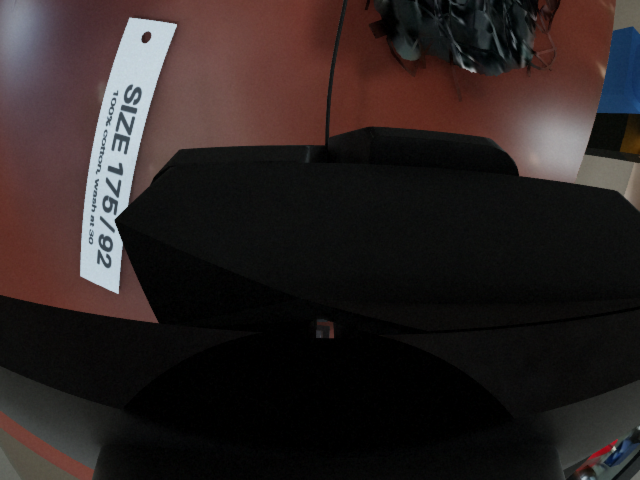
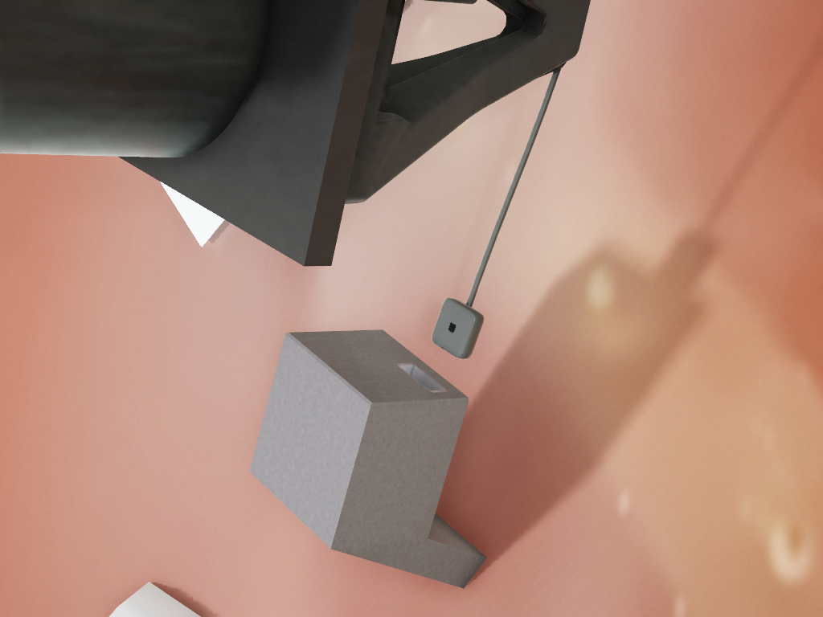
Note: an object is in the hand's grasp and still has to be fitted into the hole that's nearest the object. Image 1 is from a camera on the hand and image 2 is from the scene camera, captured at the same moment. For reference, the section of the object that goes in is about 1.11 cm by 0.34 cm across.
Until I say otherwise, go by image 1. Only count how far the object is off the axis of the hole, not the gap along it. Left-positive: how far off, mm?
-3.2 mm
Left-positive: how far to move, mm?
3.2 mm
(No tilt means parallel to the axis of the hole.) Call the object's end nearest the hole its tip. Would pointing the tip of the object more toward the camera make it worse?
Yes
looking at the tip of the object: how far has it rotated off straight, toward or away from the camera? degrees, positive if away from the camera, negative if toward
-7.9°
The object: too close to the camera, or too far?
Too far
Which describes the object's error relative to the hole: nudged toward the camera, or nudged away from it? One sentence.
It's nudged away from the camera.
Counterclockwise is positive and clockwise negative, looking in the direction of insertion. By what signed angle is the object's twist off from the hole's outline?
+2.7°
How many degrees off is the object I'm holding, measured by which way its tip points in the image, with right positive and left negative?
2.3°
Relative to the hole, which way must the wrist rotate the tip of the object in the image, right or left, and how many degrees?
Left, 2.3 degrees
